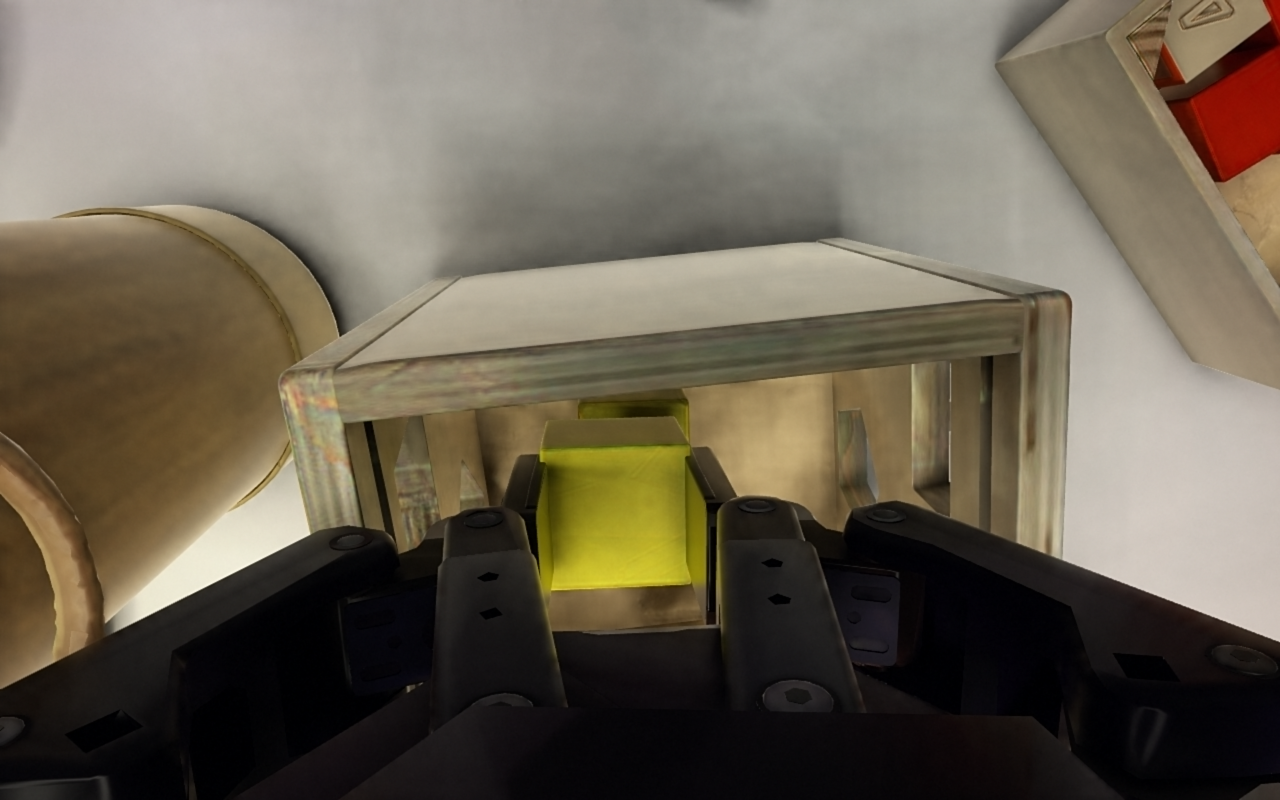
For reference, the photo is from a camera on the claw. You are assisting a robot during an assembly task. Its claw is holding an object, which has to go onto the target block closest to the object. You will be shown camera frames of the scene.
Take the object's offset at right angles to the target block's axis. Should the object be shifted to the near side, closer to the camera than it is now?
No

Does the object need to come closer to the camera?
No.

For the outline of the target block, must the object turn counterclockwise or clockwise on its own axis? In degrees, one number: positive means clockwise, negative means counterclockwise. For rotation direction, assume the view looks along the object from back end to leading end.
-1

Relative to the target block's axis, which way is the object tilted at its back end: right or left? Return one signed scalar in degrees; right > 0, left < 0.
1

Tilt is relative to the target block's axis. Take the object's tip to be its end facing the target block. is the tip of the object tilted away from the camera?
yes
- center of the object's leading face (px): (612, 479)
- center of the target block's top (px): (635, 454)
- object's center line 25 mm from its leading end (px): (616, 513)
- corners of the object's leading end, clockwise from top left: (545, 419), (675, 415), (676, 537), (550, 542)
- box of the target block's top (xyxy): [577, 399, 691, 508]
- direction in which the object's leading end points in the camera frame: [-0.07, -0.18, 0.98]
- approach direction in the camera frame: [-0.05, -0.26, 0.96]

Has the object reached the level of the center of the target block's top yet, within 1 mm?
no
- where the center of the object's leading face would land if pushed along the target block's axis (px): (610, 442)
